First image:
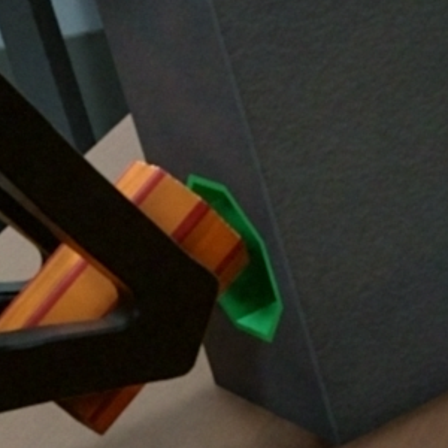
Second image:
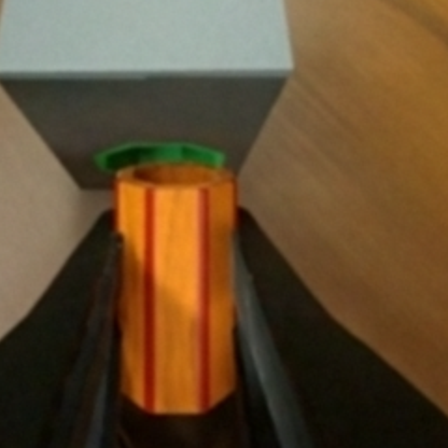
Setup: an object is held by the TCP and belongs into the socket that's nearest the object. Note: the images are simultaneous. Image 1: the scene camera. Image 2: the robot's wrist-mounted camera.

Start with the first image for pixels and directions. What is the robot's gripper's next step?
Swing the object's rear end 24 degrees toward the top of the picture and 11 degrees to the near side, pivoting on its leading end. Move the object 8.8 mm toward the bottom of the picture and 6.7 mm to the far side. Then guide it straight in.
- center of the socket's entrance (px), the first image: (230, 258)
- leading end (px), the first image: (192, 210)
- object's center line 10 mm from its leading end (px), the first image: (149, 261)
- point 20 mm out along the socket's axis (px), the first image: (116, 313)
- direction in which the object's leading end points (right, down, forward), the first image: [0.65, -0.76, 0.08]
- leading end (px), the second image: (175, 174)
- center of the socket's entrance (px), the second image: (159, 162)
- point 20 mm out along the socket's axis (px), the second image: (159, 271)
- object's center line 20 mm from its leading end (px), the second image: (175, 288)
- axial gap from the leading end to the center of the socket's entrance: 4.8 mm
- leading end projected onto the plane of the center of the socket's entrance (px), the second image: (175, 147)
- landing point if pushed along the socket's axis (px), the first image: (220, 197)
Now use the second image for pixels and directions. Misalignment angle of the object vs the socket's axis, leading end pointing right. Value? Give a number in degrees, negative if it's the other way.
0
